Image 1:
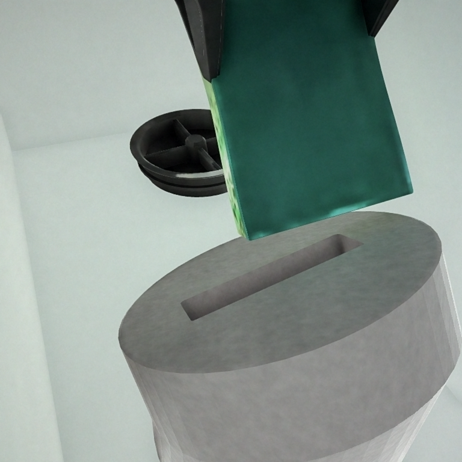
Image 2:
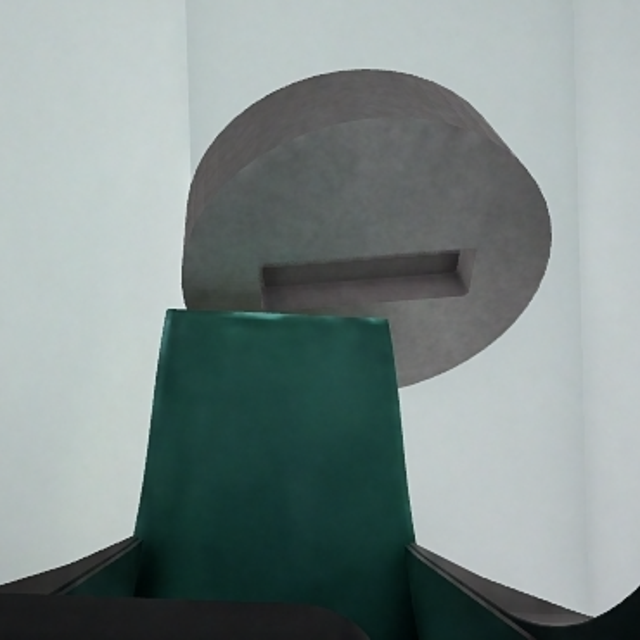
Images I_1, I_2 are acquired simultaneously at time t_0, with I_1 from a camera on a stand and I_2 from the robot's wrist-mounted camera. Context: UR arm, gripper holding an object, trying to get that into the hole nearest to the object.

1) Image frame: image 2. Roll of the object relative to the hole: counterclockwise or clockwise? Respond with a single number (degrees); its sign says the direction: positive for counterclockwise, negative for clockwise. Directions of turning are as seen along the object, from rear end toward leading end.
-4
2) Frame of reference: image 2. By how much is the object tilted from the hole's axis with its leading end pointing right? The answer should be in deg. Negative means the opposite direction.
+7
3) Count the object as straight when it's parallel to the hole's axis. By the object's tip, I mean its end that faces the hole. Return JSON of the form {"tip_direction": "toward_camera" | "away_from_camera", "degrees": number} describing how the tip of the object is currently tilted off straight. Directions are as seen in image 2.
{"tip_direction": "toward_camera", "degrees": 6}
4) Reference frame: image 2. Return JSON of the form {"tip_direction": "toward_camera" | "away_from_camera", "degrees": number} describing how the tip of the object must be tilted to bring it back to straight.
{"tip_direction": "away_from_camera", "degrees": 6}
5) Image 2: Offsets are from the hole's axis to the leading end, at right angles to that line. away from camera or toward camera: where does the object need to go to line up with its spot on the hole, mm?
toward camera, 4 mm
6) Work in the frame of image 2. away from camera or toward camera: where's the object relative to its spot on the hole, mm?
away from camera, 4 mm
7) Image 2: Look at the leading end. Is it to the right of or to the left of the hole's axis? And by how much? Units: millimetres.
32 mm left
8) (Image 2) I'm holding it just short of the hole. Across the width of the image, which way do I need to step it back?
To the right.
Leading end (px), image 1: (324, 215)
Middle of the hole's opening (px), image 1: (271, 273)
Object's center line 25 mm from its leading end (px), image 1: (309, 154)
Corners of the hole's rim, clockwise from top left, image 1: (179, 302), (337, 233), (365, 243), (191, 321)
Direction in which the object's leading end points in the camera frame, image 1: [0.26, 0.96, 0.13]
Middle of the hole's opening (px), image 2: (367, 280)
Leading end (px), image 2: (276, 330)
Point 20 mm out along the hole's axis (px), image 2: (382, 328)
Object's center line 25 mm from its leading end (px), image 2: (274, 407)
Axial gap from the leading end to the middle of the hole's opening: 10 mm
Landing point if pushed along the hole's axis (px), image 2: (273, 308)
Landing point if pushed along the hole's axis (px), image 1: (331, 237)
